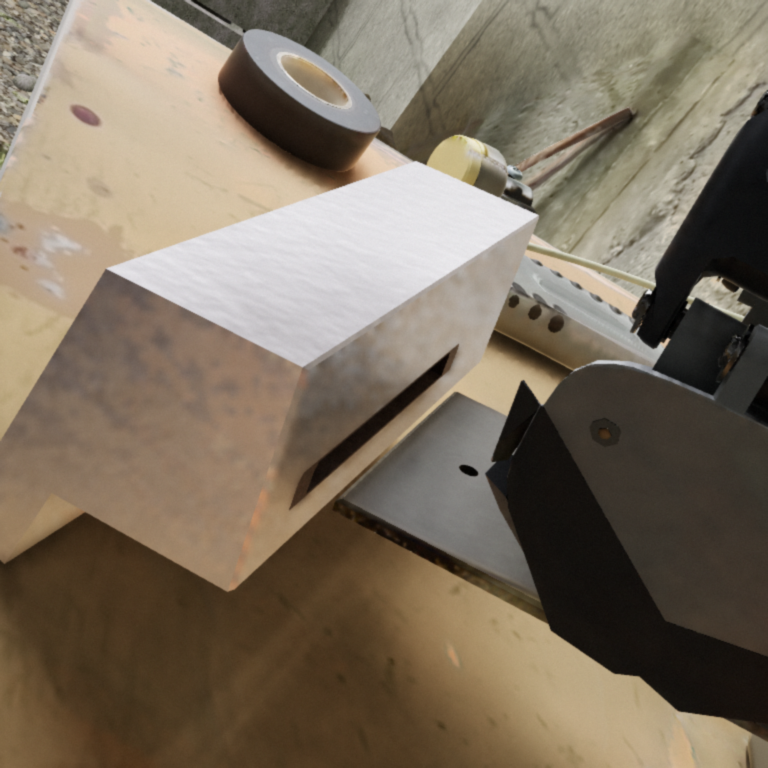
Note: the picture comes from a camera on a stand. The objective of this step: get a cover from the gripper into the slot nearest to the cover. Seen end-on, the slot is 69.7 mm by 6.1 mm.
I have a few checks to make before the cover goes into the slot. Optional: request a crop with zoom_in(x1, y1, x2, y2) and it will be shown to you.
zoom_in(190, 260, 540, 610)
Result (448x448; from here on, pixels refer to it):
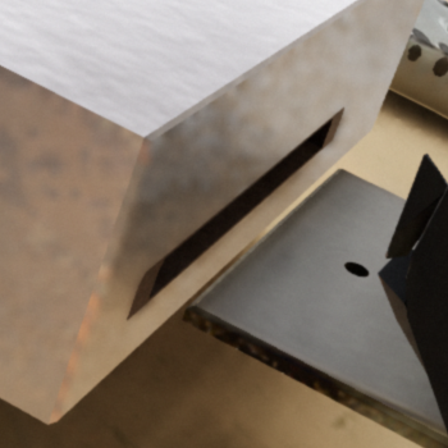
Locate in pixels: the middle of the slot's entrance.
[253, 196]
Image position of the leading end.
[269, 232]
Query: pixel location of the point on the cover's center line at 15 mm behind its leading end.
[356, 276]
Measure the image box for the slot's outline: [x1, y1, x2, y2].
[148, 117, 334, 299]
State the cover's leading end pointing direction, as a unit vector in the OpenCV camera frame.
[-0.87, -0.44, 0.23]
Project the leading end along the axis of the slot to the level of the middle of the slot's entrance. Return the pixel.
[248, 221]
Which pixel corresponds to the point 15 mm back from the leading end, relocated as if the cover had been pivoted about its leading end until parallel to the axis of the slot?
[356, 276]
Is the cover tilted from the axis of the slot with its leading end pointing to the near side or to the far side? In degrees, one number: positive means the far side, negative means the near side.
0
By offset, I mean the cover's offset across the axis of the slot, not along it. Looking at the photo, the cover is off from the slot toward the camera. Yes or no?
No
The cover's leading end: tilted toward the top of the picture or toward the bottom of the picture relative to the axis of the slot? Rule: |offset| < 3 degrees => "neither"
neither
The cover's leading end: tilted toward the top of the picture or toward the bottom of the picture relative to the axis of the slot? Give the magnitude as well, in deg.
0 degrees
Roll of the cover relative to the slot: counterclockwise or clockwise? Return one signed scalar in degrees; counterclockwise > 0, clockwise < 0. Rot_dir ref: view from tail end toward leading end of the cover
-1
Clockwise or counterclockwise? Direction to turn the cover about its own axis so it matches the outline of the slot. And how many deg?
counterclockwise, 1 degree
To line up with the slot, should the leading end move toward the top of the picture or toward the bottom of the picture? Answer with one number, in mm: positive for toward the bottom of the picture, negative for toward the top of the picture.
-3.8
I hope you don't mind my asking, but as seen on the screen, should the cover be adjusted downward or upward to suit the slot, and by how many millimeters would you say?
Upward, 3.8 mm
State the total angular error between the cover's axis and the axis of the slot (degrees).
0 degrees
